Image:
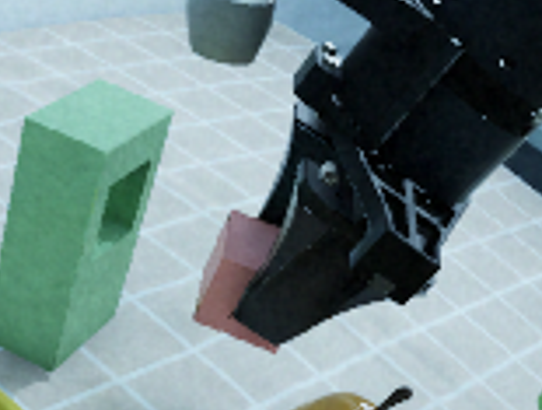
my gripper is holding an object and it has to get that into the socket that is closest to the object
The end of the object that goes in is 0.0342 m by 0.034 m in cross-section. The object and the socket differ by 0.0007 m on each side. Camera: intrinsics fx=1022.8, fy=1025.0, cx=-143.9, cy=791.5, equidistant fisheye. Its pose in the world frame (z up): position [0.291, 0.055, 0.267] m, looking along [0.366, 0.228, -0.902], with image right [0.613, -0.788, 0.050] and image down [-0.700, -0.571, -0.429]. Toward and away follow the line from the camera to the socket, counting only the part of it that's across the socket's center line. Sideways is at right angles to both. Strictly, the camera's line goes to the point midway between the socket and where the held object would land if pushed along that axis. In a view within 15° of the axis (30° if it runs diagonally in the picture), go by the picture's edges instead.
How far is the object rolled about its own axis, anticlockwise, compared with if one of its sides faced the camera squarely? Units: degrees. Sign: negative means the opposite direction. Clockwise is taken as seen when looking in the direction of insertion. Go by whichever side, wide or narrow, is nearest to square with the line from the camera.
36
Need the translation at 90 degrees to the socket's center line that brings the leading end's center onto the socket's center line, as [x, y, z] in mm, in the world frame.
[-5.8, 0.0, 6.9]
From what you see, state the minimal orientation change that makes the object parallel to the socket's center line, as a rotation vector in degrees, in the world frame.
[-4, 0, -19]
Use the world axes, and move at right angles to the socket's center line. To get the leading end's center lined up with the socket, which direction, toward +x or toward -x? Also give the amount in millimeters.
Unclear from this view: probably between 14 mm -x and 4 mm -x. I'd look again from closer, or from another side.
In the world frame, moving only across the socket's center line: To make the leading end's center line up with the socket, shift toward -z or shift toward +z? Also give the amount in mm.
+z, 7 mm
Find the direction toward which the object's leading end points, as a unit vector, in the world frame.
[-0.32, 0.94, 0.07]
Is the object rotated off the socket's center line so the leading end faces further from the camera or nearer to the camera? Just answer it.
Nearer
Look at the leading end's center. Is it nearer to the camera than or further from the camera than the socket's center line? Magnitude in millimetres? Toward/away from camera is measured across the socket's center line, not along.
Unclear from this view: somewhere between 5 mm further and 23 mm further. A closer look or another angle would help.
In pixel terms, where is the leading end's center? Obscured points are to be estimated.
(211, 263)
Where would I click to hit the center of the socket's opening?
(121, 209)
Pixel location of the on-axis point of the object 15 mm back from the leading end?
(248, 279)
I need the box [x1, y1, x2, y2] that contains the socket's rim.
[90, 157, 152, 263]
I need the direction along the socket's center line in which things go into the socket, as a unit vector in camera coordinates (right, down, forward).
[-0.79, -0.57, 0.23]
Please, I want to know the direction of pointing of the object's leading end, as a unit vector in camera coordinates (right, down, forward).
[-0.94, -0.34, 0.04]
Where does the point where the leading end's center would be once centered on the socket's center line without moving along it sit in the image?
(210, 254)
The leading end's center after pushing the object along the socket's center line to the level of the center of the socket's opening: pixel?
(124, 219)
